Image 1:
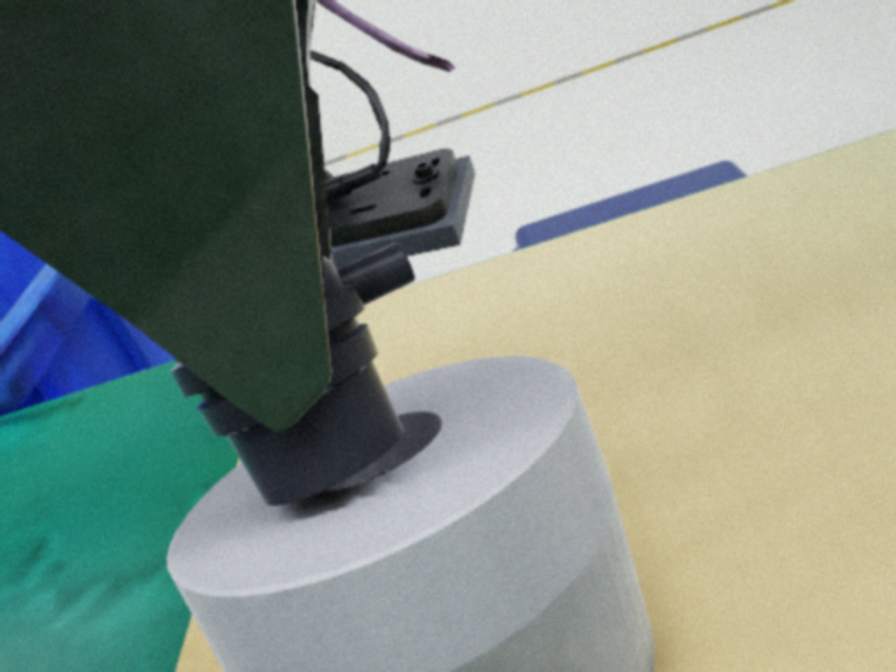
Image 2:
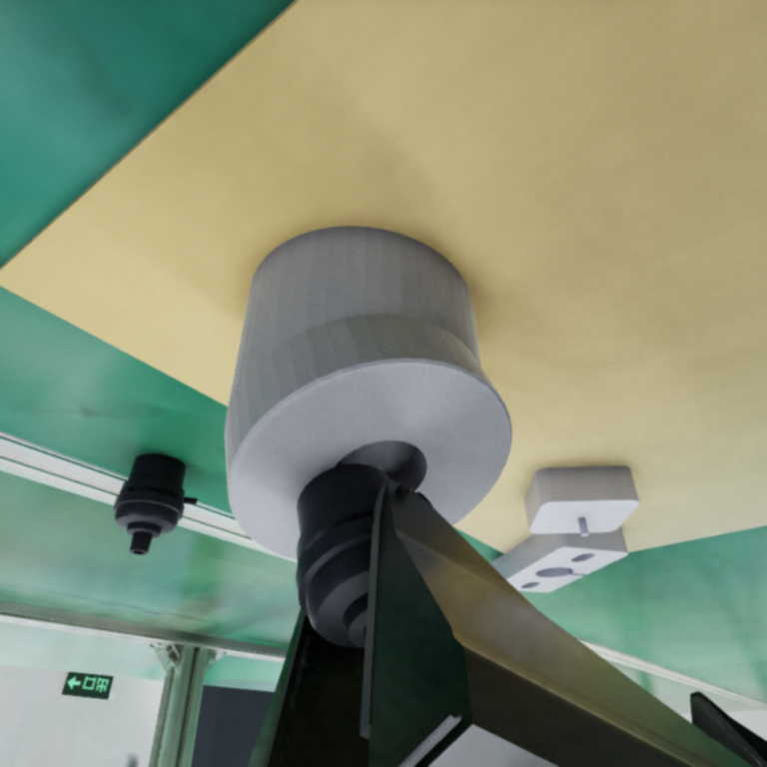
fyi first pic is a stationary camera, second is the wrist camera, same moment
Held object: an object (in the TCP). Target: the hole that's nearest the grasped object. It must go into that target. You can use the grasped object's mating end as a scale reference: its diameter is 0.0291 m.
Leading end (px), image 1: [335, 462]
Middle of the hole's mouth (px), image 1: [372, 448]
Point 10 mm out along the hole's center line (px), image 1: [352, 404]
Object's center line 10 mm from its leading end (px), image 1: [310, 415]
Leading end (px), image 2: [345, 501]
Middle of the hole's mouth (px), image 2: [378, 477]
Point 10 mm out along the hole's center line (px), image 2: [387, 504]
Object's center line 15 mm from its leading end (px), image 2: [357, 541]
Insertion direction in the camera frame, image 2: [-0.26, -0.61, 0.75]
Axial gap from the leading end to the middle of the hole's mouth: 0.004 m
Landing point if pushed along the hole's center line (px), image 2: [343, 492]
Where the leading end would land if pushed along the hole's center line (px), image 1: [342, 478]
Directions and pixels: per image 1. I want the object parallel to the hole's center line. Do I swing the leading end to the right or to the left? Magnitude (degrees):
2° left
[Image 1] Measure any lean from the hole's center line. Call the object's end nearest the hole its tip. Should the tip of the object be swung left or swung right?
It should be swung left.
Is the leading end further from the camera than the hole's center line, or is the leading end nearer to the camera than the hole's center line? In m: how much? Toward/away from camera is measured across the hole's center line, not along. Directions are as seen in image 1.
0.008 m nearer
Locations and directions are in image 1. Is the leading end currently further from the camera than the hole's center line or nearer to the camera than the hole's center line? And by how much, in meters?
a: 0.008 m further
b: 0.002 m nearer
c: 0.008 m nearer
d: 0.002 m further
c
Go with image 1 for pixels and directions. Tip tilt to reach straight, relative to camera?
6° away from the camera.
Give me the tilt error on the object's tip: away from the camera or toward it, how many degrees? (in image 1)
Toward the camera, 6°
